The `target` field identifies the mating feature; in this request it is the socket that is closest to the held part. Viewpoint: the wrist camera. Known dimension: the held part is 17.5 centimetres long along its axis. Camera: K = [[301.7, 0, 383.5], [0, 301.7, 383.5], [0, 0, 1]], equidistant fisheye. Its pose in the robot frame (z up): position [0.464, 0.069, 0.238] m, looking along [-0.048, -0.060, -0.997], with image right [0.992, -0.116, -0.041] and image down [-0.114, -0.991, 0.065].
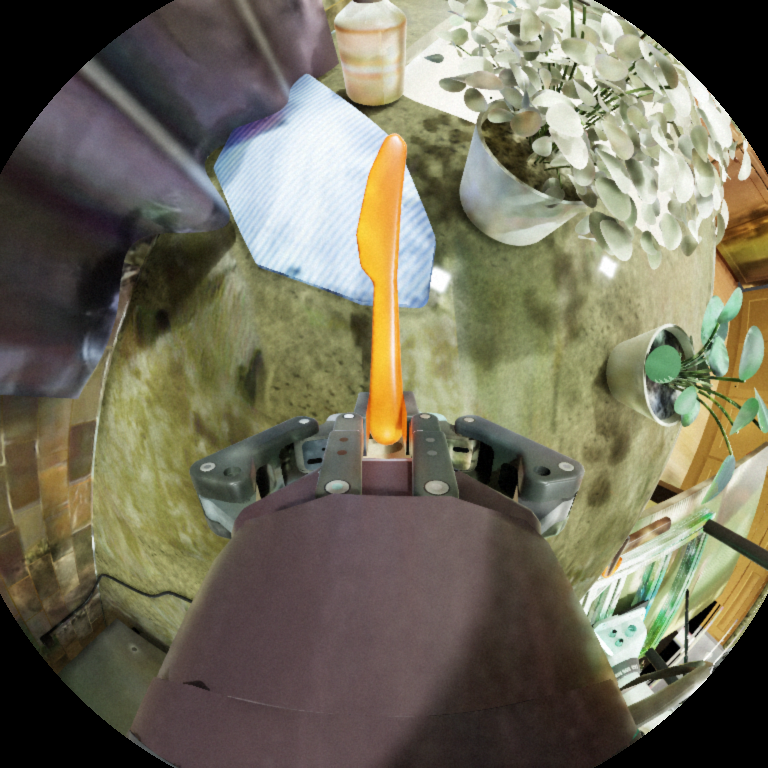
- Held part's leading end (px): [387, 444]
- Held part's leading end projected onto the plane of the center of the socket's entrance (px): [387, 446]
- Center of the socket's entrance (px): [384, 447]

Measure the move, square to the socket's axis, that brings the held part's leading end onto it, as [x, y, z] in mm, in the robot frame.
[-1.8, -0.4, 1.2]

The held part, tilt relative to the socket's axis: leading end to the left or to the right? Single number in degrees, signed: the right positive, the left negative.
-5

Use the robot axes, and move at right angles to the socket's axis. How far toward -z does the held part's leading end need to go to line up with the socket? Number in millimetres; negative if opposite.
-1.2
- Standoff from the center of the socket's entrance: 1.9 mm

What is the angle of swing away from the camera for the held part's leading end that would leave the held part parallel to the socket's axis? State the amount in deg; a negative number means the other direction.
-2

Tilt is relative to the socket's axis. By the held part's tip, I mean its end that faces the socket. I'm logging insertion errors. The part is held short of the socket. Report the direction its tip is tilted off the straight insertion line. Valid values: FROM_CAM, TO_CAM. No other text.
FROM_CAM

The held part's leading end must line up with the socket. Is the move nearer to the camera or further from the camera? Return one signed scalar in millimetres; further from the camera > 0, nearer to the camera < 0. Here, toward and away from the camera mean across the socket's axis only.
-1.1

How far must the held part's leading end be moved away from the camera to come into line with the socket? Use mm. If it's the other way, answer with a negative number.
-1.1

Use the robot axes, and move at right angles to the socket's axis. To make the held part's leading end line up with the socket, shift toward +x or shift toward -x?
-x

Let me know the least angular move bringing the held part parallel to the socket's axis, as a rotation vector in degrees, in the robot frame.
[-2, -2, 5]
